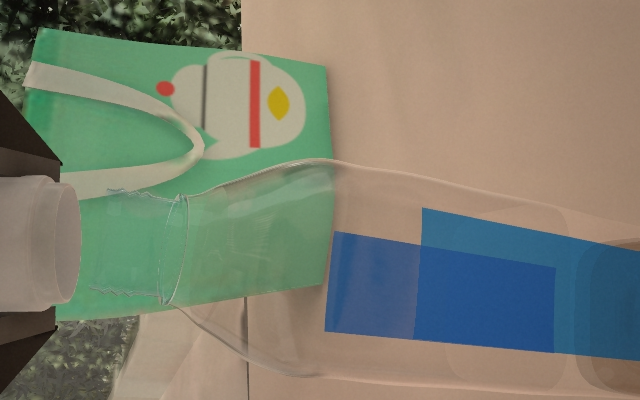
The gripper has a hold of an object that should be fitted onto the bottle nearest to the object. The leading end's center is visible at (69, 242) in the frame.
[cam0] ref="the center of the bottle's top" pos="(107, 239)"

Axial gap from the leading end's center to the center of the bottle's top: 9 mm
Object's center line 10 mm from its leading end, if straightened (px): (23, 236)
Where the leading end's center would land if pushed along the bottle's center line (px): (105, 247)
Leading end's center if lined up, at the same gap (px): (70, 234)
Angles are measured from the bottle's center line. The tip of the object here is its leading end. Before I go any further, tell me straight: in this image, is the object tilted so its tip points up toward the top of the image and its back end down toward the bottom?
Yes
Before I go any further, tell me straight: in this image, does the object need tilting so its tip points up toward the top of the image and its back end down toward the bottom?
No
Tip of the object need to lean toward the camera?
No
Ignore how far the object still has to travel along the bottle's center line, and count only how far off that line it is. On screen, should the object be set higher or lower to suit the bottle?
higher
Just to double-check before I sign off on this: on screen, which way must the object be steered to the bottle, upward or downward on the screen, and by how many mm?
Upward, 2 mm
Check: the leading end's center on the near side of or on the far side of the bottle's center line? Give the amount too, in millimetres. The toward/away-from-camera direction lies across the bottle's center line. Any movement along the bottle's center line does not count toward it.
Hard to tell from this view: somewhere between 11 mm to the near side and 3 mm to the far side. A closer look or another angle would help.
